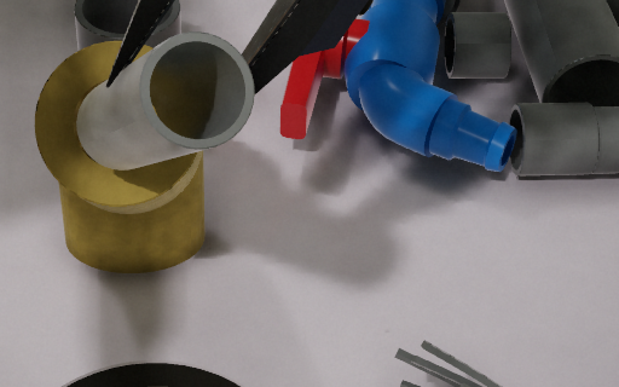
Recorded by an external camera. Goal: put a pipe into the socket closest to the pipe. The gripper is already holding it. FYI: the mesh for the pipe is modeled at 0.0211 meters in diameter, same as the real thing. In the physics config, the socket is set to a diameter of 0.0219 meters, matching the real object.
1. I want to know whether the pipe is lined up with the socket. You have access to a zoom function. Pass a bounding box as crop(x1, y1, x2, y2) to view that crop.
crop(0, 0, 290, 290)
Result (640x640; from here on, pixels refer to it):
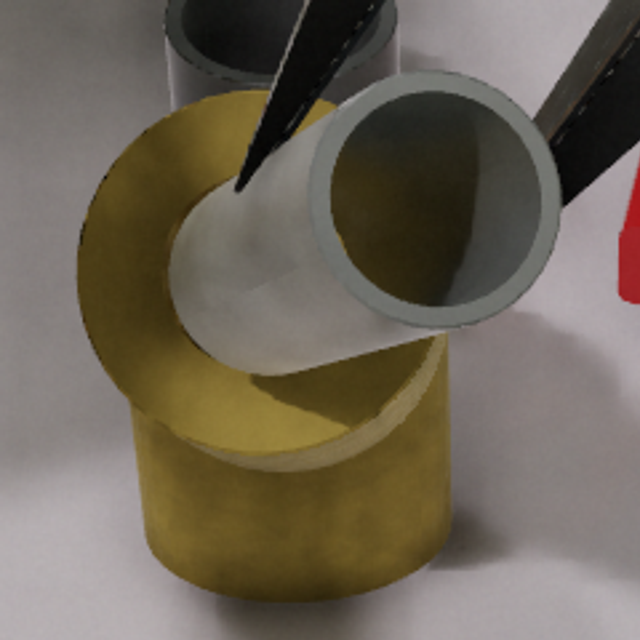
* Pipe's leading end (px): (268,275)
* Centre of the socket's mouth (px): (262,271)
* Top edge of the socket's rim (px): (262,172)
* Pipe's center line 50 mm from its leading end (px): (365,231)
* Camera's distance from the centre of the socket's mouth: 33.2 cm
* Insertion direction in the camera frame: [-0.08, 0.06, 1.00]
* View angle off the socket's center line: 7°
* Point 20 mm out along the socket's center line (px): (249,250)
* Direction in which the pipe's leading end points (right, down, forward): [-0.31, 0.03, 0.95]
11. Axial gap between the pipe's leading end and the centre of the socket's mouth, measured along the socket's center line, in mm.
Can't tell exactly from nearly end-on: roughly 0 to 20 mm. A look from the side would settle it.
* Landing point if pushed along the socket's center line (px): (276,288)
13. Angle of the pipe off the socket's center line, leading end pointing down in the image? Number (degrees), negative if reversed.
-1
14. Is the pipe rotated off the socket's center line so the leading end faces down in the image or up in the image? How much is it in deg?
Up, 1°
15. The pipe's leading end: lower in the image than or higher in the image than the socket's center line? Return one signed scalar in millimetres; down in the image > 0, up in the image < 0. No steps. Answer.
1.8
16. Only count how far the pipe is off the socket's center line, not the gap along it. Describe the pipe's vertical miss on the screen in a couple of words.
Too far down
